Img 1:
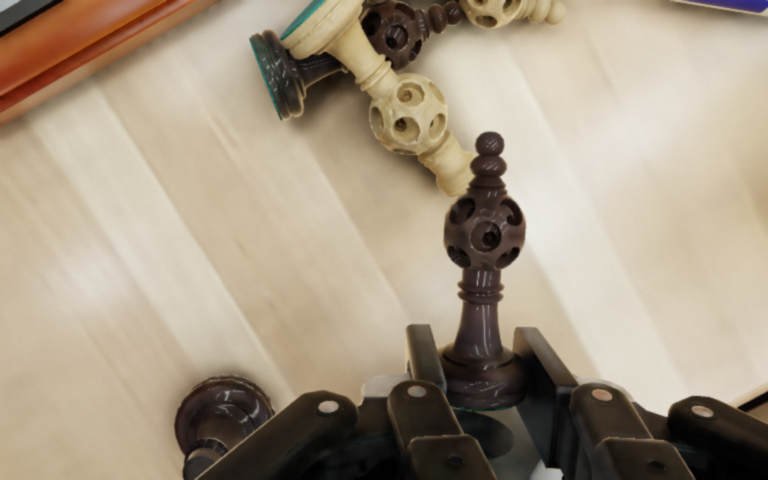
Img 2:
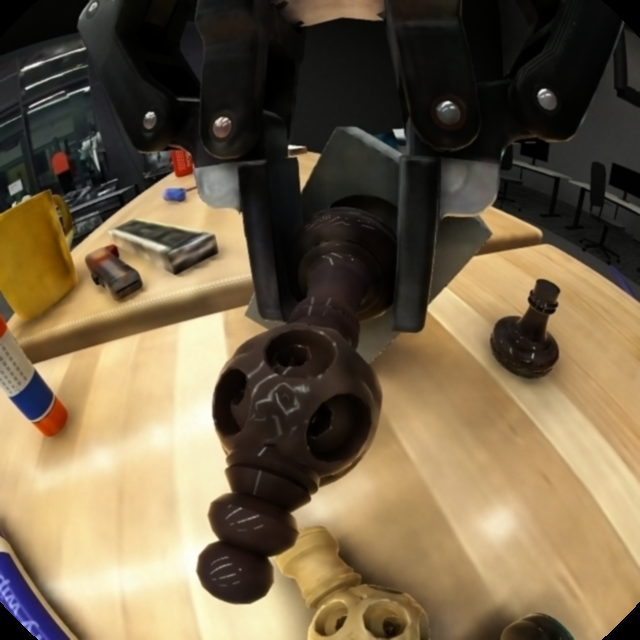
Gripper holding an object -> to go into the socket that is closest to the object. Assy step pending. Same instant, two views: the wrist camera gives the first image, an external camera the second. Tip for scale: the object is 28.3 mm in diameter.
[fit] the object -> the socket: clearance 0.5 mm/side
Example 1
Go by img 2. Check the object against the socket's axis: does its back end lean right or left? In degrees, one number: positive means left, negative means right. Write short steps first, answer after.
Leading end at (346, 260)
50 mm back along its center line: (287, 447)
If it were straight, that would be at (266, 445)
The difference has a component of 20.1 px right
At about 8.38 px/mm, that's 20.1 / 8.38 = 2.4 mm
Its back end leans asin(2.4 / 50) = 3° that way, so its leading end points left
=> -3
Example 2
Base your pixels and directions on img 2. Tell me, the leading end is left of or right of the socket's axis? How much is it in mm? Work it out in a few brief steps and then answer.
Leading end at (346, 260), socket at (364, 244)
Gap along the axis ≈ 13.2 mm
Pushed straight in, it lands at (354, 241)
Its miss has a component of 10.2 px left
Scale that way ≈ 3.52 px/mm
Offset = 10.2 / 3.52 = 2.9 mm
=> 2.9 mm left
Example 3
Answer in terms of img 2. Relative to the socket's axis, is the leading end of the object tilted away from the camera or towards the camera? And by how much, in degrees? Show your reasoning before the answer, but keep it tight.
If it were straight, the object would be seen about 28° from end-on
It's seen about 26° from end-on
Its back end leans 28 - 26 = 2° towards the camera, so its leading end points away from the camera
=> 2 degrees away
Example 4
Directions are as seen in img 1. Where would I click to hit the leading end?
(475, 388)
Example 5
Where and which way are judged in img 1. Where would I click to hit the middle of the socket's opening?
(460, 432)
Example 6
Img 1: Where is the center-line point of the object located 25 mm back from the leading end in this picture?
(479, 300)
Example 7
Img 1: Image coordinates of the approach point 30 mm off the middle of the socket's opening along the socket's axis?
(470, 328)
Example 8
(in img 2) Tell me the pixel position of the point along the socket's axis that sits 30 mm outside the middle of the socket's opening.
(344, 301)
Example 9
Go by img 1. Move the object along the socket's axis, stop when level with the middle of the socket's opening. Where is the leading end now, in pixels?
(471, 434)
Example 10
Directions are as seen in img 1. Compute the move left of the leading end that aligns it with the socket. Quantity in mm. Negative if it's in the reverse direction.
2.9
